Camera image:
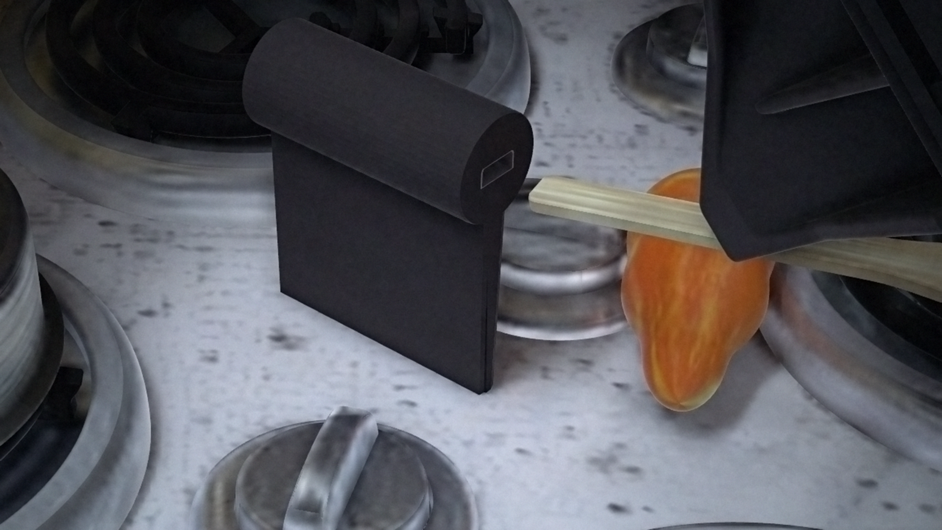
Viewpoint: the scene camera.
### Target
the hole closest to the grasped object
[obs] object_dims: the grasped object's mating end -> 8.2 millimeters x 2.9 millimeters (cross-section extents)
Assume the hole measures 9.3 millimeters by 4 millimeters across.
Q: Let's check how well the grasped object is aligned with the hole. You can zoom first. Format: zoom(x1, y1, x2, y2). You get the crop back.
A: zoom(430, 50, 680, 300)
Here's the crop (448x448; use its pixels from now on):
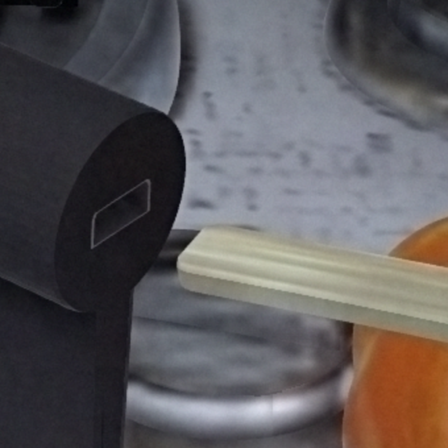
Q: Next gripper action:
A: Swing the grasped object's rear end 11° down in the image and 3° away from the camera, pivoting on its leading end. Roll it 10° clockwise, as seen from its rear end. Move the grasped object 0.8 mm up in the image and 3.5 mm away from the camera. Then slide it straight in.
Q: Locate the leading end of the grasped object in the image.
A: (193, 253)
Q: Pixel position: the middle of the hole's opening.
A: (121, 212)
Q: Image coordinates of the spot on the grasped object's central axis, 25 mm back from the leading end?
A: (403, 294)
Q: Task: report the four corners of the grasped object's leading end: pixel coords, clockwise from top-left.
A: (210, 220), (215, 242), (176, 287), (170, 265)
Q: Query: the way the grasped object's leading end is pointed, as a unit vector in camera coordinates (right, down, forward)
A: [-0.82, -0.18, 0.54]
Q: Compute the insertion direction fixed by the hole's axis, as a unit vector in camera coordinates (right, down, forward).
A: [-0.78, -0.38, 0.50]
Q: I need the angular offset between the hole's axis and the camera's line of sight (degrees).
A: 60°
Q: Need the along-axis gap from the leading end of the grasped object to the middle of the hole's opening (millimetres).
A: 11.9 mm
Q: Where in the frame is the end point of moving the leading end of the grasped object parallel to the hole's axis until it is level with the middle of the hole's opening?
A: (102, 212)
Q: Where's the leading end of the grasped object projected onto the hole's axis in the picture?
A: (211, 253)
